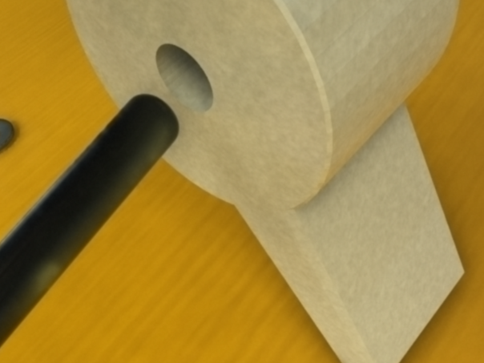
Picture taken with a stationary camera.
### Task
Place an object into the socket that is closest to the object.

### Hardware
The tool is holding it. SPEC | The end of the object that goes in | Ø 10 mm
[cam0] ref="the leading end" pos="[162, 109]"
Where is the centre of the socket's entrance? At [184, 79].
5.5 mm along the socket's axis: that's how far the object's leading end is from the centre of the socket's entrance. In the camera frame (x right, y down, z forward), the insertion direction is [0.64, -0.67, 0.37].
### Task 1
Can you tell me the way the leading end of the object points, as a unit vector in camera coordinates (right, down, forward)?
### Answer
[0.56, -0.76, 0.33]
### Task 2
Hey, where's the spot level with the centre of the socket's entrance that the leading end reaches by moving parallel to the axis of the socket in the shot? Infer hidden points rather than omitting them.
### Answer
[184, 91]
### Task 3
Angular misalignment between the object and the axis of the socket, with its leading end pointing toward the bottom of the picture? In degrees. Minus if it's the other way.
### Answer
-8
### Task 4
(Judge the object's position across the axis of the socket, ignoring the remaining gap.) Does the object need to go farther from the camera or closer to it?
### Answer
Closer to the camera, by 2.5 mm.
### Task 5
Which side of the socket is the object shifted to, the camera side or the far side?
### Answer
The far side, 2.5 mm.
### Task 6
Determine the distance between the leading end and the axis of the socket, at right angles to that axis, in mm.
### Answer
2.9
